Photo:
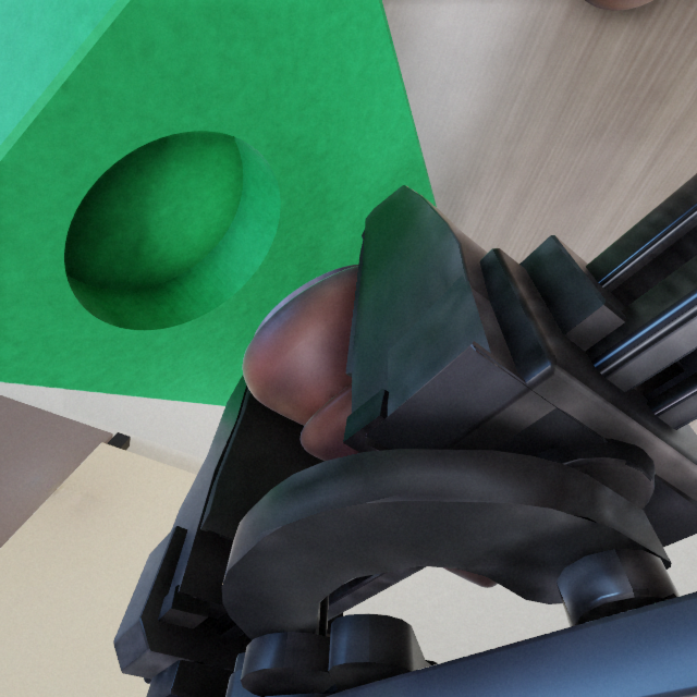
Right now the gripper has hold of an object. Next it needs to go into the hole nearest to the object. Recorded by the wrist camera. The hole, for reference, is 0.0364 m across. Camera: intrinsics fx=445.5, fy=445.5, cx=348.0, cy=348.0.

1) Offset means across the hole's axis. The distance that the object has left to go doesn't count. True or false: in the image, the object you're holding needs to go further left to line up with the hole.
True

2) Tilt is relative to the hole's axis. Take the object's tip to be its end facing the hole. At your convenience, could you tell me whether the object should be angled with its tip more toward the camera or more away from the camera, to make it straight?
Away

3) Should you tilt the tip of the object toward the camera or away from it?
away

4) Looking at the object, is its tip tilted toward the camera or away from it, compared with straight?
toward

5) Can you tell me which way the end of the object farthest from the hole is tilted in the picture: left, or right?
Left

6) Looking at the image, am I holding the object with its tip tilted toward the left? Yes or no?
No

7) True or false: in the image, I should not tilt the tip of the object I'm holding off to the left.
False

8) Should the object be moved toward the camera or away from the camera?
toward the camera

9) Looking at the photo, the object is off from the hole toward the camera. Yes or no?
No

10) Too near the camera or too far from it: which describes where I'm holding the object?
Too far from it.
